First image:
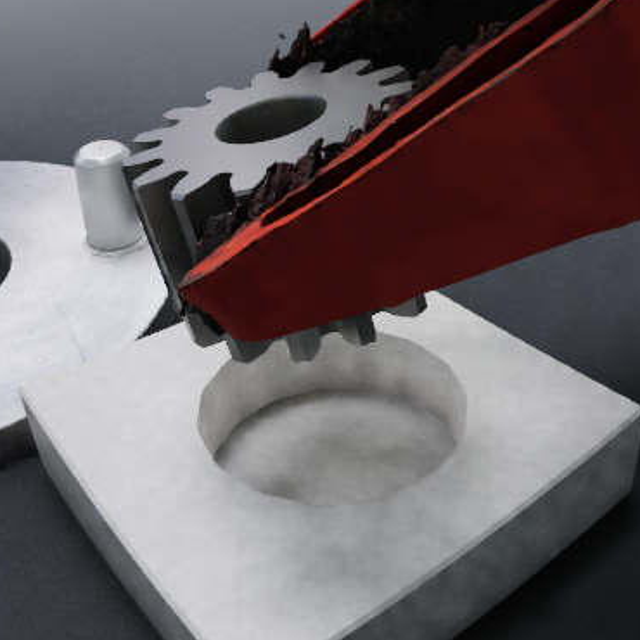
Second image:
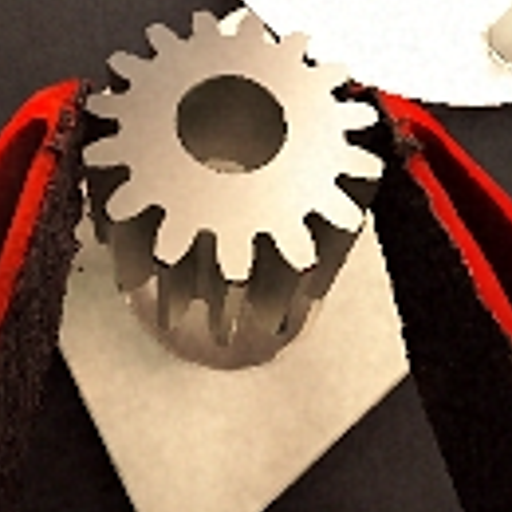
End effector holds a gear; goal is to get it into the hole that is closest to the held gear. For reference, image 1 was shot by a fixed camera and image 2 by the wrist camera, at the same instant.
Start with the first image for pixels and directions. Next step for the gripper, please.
Swing the gear's back end 12° right, pivoting on its lower end. Move the gear 2.4 mm away from the camera. Then slide it straight in.
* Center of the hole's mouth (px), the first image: [331, 405]
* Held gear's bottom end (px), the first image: [316, 273]
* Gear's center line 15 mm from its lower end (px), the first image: [289, 184]
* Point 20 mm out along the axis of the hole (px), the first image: [324, 308]
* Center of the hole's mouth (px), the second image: [224, 239]
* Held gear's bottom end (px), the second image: [219, 202]
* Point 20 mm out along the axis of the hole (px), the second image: [231, 217]
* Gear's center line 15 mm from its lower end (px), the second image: [226, 157]
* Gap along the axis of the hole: 27.9 mm
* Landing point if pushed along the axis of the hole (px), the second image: [212, 234]
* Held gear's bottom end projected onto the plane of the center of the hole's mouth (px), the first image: [327, 415]

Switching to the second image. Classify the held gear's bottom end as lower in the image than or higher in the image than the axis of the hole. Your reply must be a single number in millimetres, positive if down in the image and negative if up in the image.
-0.8

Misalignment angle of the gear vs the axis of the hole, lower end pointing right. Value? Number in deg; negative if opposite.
-1
